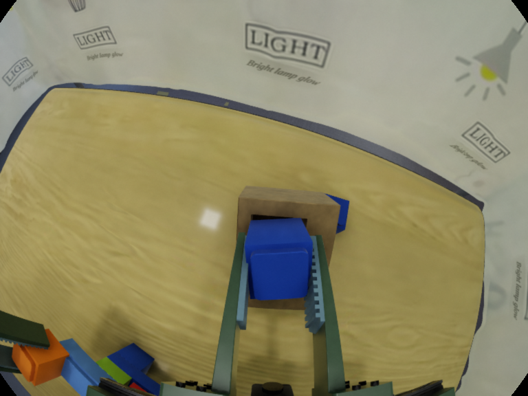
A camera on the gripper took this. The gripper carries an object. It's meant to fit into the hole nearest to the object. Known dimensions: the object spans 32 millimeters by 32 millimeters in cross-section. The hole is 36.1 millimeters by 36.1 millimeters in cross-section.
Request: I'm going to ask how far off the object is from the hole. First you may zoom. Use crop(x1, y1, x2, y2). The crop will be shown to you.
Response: crop(210, 180, 340, 310)
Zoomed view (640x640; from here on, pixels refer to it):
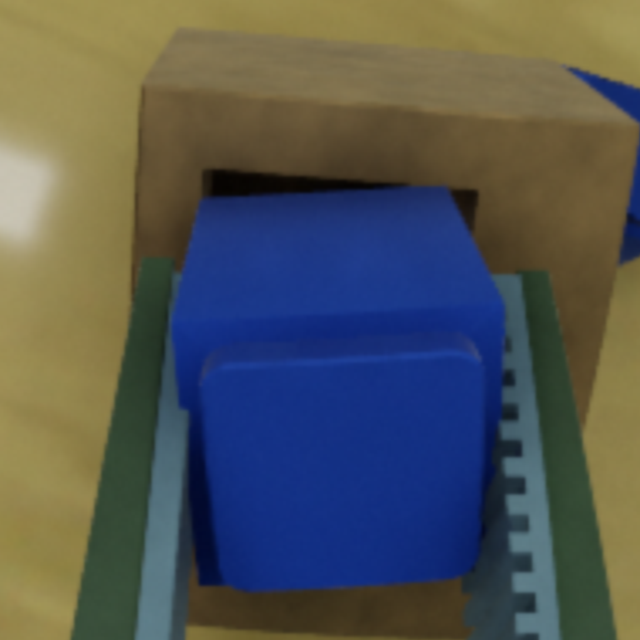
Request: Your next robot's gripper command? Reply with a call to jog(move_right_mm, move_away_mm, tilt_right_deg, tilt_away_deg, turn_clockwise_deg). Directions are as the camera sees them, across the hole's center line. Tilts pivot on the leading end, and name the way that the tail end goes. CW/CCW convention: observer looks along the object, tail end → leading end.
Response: jog(0.0, 0.6, 0, 0, 8)
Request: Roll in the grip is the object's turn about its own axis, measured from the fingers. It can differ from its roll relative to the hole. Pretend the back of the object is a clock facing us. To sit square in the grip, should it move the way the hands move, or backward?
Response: It should move the way the hands move, 5.7°.
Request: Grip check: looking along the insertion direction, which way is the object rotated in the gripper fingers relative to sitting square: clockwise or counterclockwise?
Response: Counterclockwise
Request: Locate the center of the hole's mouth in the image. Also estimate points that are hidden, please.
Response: [328, 308]
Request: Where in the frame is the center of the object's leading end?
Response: [328, 306]
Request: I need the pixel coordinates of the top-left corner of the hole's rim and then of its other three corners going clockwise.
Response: [202, 167], [478, 189], [441, 432], [186, 414]
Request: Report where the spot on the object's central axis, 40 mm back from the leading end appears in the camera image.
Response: [344, 464]
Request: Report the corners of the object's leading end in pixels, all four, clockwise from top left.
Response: [199, 197], [446, 184], [447, 403], [217, 416]
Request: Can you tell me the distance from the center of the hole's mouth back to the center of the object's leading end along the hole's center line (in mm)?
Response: 0.7 mm
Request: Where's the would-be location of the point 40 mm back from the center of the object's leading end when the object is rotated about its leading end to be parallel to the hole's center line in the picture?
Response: [342, 464]
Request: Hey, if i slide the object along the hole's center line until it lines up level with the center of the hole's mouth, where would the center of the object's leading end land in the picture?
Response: [328, 304]
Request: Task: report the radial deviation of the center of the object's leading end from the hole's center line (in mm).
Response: 0.6 mm
